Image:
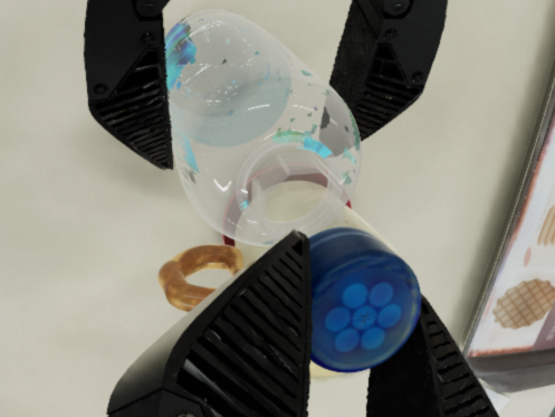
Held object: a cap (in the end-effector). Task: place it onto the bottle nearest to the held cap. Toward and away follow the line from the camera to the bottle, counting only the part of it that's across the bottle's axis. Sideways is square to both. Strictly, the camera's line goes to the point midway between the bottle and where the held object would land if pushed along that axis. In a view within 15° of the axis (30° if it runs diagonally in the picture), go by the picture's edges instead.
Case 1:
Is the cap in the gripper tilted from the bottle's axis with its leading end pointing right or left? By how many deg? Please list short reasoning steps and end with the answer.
Leading end at (335, 286)
10 mm back along its center line: (352, 304)
If it were straight, that would be at (349, 309)
The difference has a component of 5.0 px right
At about 4.4 px/mm, that's 5.0 / 4.4 = 1.1 mm
Its rear end leans asin(1.1 / 10) = 6° that way, so its leading end points left
Answer: Left, 6°
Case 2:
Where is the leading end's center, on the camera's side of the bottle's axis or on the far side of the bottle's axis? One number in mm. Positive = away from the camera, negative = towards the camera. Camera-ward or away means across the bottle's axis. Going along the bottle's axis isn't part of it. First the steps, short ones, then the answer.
Leading end at (335, 286), bottle at (304, 209)
Gap along the axis ≈ 25.2 mm
Pushed straight on, it lands at (306, 238)
Its miss has a component of 25.0 px away from the camera
Scale that way ≈ 3.1 px/mm
Offset = 25.0 / 3.1 = 8.1 mm
Answer: 8.1
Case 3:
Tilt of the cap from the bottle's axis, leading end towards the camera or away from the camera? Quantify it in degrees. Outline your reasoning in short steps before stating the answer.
Leading end at (335, 286)
10 mm back along its center line: (352, 304)
If it were straight, that would be at (349, 309)
The difference has a component of 2.8 px towards the camera
At about 3.29 px/mm, that's 2.8 / 3.29 = 0.9 mm
Its rear end leans asin(0.9 / 10) = 5° that way, so its leading end points away from the camera
Answer: Away, 5°
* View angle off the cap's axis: 34°
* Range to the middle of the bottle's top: 15.6 cm
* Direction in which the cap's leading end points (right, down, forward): [-0.38, -0.22, 0.90]
